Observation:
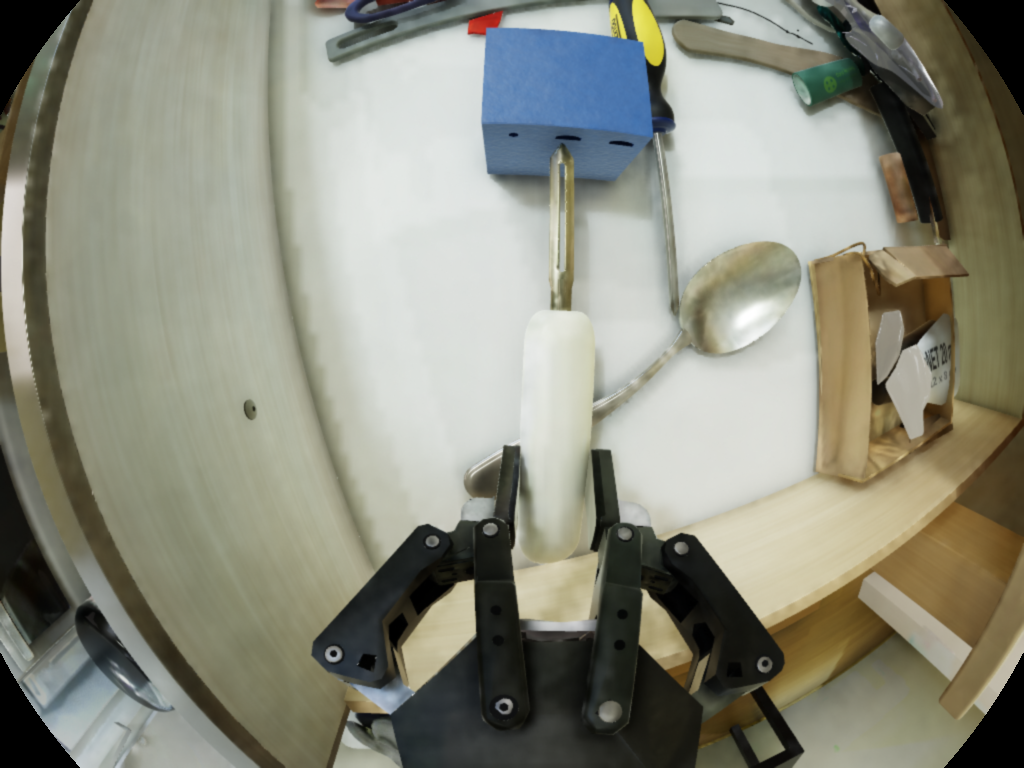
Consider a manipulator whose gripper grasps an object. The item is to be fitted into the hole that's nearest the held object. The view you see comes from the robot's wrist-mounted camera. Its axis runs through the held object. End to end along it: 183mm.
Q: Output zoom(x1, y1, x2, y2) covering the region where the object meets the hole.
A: zoom(520, 120, 620, 220)
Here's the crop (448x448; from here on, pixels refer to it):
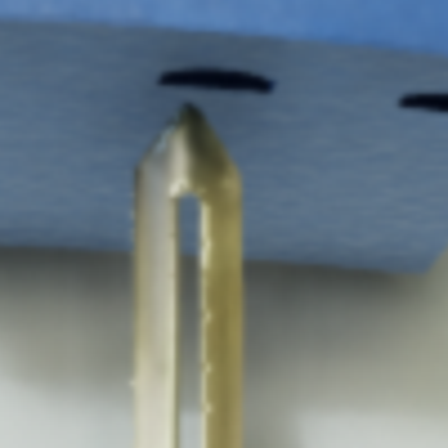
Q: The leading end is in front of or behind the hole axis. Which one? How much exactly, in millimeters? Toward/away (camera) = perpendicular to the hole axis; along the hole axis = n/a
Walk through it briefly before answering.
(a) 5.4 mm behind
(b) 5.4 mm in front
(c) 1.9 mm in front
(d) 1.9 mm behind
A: Leading end at [189, 105], hole at [218, 79]
Gap along the axis ≈ 1.9 mm
Pushed straight in, it lands at [189, 87]
Its miss has a component of 8.3 px away from the viewer
Scale that way ≈ 4.48 px/mm
Offset = 8.3 / 4.48 = 1.9 mm
=> d
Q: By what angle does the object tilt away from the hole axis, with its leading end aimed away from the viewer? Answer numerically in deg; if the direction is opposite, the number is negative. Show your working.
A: Leading end at [189, 105]
30 mm back along its center line: [187, 408]
If it were straight, that would be at [190, 406]
The difference has a component of 1.2 px away from the viewer
At about 2.89 px/mm, that's 1.2 / 2.89 = 0.4 mm
Its rear end leans asin(0.4 / 30) = 1° that way, so its leading end points toward the viewer
=> -1
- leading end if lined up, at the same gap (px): [218, 97]
